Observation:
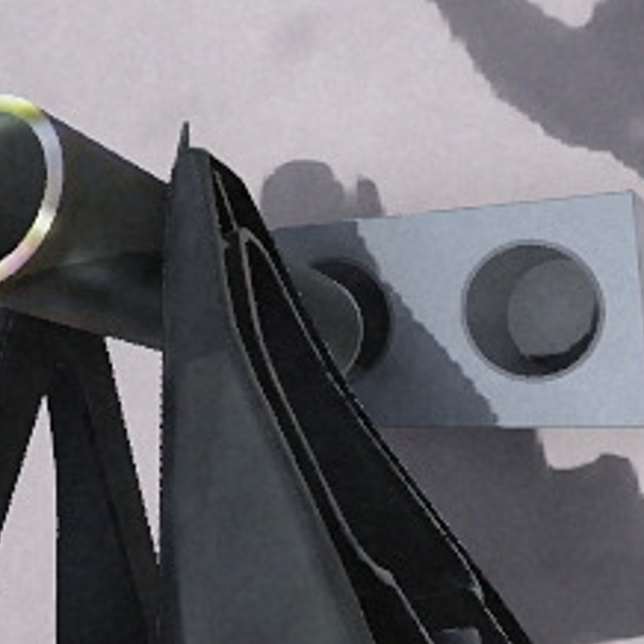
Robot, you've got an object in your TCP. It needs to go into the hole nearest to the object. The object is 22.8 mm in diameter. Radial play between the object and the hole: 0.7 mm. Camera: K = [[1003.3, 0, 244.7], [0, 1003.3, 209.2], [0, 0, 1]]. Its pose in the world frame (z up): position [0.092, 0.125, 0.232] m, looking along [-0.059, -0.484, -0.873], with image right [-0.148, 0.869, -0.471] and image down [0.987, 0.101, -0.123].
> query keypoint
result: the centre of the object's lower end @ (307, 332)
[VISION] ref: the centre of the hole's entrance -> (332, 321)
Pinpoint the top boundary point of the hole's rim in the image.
(335, 260)
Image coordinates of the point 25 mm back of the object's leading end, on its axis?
(254, 309)
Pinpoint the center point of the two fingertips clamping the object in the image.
(122, 207)
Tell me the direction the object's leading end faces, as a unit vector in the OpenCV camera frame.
[0.42, 0.26, 0.87]
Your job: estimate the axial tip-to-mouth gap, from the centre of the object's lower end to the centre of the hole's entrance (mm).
6.5 mm
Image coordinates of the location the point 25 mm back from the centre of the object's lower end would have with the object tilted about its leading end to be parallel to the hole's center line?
(247, 330)
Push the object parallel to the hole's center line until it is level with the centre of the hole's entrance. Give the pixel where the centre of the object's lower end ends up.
(320, 333)
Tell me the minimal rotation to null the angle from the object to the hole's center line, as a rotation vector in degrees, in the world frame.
[1, 9, 0]
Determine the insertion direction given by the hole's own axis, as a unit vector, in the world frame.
[0.00, 0.00, -1.00]
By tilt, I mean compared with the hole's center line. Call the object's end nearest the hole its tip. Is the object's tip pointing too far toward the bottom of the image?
Yes
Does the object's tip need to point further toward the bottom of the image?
No
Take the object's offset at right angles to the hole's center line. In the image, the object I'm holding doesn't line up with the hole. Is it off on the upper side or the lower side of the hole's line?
lower
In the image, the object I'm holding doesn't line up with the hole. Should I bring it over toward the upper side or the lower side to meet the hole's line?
upper
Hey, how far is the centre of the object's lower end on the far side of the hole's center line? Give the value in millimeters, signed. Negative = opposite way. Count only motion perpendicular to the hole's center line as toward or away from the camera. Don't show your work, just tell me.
2.5
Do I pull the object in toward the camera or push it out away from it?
Pull it in toward the camera, 2.5 mm.
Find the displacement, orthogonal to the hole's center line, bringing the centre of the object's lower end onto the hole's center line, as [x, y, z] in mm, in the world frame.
[-2.8, 2.2, 0.0]
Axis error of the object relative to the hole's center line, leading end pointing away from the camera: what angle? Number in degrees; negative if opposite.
2
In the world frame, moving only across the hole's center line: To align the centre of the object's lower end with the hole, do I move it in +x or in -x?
-x
